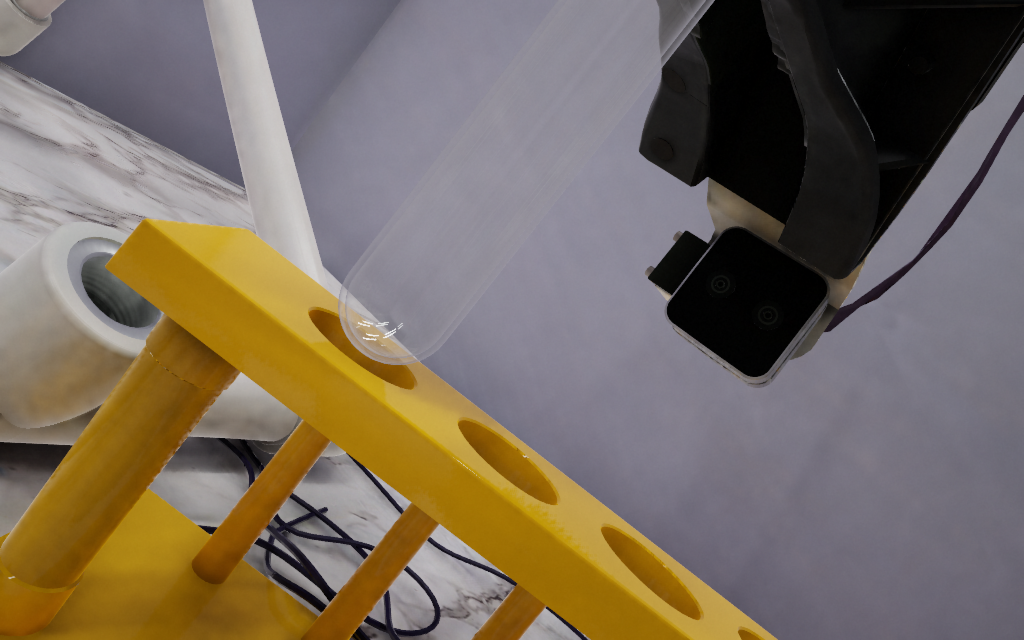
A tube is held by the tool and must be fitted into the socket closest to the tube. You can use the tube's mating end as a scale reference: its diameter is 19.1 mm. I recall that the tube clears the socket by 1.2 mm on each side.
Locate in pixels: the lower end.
x=363, y=351

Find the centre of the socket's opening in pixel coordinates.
x=364, y=347

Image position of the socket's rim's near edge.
x=353, y=361

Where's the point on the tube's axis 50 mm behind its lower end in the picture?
x=549, y=112

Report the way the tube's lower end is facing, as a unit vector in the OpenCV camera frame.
[-0.62, 0.78, 0.07]

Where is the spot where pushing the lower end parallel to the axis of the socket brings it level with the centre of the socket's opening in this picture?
x=361, y=353

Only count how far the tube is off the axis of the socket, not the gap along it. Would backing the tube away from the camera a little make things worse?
No

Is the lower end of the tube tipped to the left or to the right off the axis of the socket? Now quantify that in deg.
Left, 0.2°

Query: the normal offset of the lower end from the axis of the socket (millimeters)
4.3 mm
